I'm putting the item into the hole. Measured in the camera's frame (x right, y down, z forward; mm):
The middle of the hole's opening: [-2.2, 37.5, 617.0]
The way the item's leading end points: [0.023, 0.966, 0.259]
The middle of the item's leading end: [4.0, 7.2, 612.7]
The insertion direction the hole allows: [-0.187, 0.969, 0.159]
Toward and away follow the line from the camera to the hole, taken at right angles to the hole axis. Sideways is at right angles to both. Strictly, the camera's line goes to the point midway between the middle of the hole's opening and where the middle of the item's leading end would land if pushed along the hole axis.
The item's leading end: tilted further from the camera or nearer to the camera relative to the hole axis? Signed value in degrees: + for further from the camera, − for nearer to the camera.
6

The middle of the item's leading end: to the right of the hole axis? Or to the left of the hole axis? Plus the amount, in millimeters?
right, 0.3 mm

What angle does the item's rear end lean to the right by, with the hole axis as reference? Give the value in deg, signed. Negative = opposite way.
-12

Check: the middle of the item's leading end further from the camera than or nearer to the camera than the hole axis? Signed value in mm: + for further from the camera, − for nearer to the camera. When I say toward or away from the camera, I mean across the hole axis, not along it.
0.7
